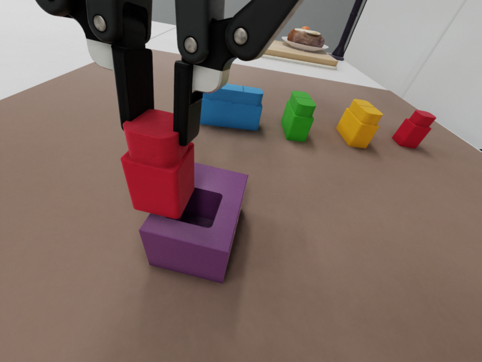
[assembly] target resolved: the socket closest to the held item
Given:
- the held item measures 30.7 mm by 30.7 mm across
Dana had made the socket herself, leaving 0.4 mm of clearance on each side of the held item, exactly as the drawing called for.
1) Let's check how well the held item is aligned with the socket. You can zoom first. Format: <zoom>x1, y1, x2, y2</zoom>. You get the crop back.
<zoom>60, 90, 290, 320</zoom>
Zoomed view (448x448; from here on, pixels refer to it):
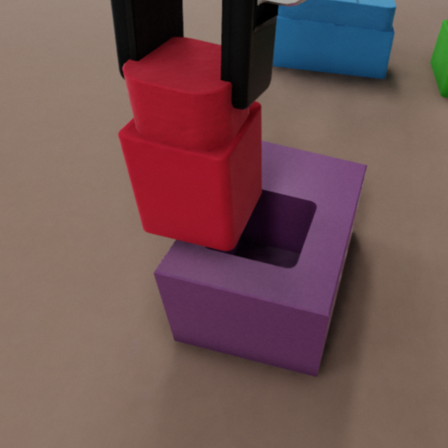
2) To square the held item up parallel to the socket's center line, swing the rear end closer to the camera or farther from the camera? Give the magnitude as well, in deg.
Farther, 1°
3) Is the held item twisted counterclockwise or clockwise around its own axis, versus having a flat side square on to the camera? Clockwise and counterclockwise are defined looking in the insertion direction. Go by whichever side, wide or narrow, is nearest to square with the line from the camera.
Clockwise
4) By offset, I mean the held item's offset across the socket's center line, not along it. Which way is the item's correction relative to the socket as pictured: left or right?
Right
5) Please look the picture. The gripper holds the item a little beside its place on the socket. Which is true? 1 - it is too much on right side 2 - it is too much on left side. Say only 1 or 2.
2
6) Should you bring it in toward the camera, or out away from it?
In toward the camera
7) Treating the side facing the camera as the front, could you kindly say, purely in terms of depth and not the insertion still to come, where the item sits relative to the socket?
Behind it
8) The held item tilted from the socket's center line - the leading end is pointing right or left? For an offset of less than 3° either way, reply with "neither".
neither
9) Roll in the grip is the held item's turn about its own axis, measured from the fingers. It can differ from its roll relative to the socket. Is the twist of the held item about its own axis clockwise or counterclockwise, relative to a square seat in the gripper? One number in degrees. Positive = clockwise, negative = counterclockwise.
-2
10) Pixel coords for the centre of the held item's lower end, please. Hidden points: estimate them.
[206, 208]
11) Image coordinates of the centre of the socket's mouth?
[264, 223]
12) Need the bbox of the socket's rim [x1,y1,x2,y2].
[200, 183, 318, 270]
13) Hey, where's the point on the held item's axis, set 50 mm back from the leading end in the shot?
[191, 80]
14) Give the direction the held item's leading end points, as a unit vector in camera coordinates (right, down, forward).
[-0.16, 0.73, 0.66]
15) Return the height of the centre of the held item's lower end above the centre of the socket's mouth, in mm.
2 mm
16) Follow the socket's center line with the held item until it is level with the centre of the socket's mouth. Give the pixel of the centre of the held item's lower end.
[207, 212]
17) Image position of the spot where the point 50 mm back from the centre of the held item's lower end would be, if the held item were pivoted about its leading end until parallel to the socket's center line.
[189, 79]
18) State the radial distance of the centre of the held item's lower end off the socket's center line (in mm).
20 mm
